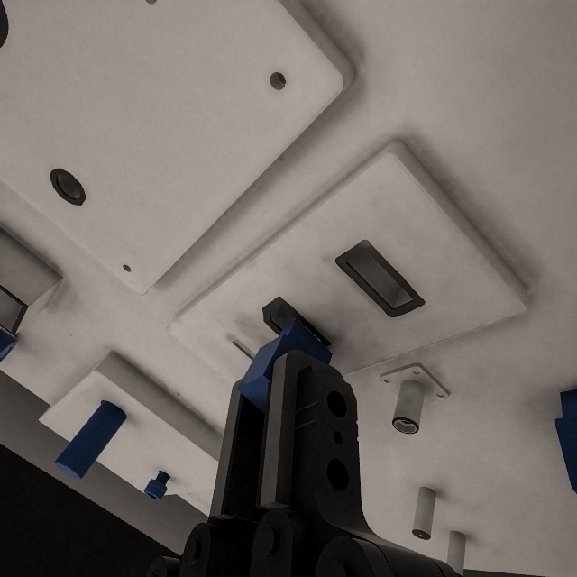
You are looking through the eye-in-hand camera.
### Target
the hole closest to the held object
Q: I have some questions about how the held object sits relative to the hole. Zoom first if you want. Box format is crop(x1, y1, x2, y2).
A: crop(240, 230, 390, 380)
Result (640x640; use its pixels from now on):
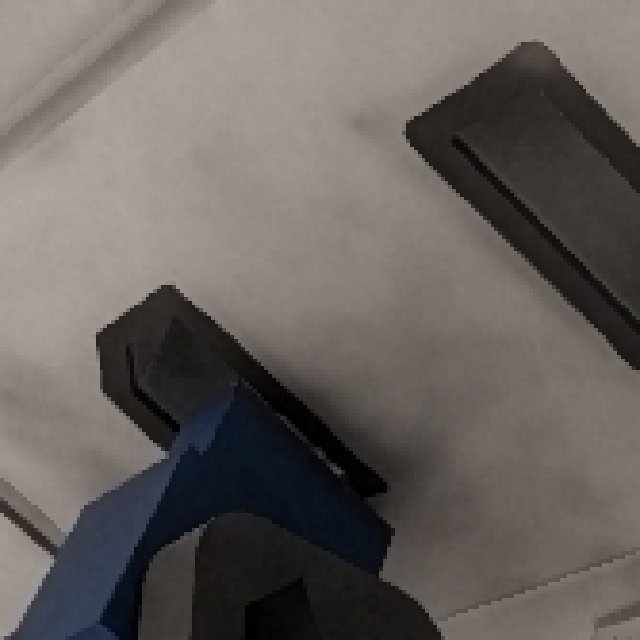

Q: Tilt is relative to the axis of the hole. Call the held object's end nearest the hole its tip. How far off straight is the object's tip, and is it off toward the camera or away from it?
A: 7°, away from the camera

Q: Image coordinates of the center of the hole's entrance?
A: (220, 418)

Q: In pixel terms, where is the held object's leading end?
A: (283, 476)

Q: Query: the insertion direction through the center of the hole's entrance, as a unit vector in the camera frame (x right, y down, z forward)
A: [0.37, -0.64, 0.67]

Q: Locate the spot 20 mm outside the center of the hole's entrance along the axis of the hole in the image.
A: (114, 625)

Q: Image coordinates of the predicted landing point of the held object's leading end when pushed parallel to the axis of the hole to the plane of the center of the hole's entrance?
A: (295, 450)
